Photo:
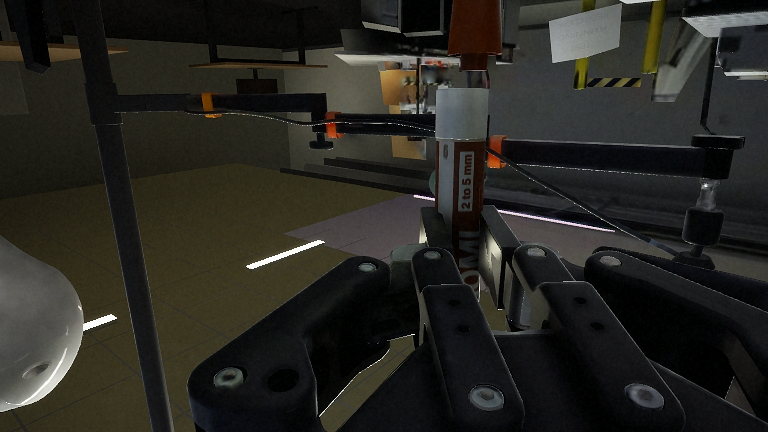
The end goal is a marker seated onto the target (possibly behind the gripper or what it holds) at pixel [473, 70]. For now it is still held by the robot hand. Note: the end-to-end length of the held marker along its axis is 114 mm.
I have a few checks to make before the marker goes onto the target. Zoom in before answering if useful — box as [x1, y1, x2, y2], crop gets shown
[380, 50, 530, 200]
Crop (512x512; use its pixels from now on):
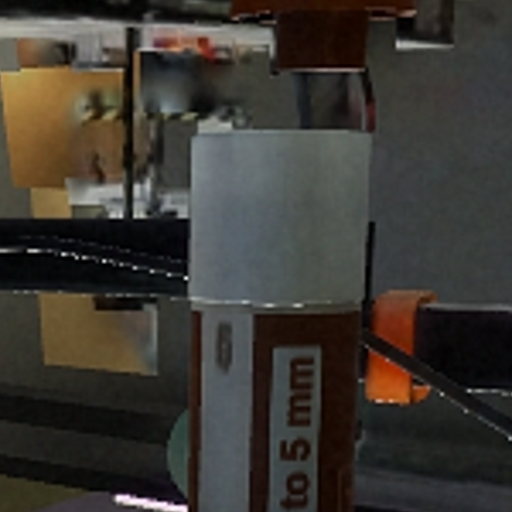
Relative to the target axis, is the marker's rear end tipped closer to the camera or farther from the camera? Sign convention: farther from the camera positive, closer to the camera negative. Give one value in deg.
-3
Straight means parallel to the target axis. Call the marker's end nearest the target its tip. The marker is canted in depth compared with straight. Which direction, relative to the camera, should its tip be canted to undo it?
Toward the camera
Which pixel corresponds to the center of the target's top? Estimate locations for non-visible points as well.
(320, 70)
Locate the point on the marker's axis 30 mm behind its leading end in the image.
(271, 429)
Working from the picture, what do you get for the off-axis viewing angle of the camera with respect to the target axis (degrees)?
88°
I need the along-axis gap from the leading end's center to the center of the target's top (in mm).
6 mm
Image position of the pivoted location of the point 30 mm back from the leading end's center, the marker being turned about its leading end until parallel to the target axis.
(271, 426)
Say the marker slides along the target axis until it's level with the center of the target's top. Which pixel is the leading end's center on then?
(282, 69)
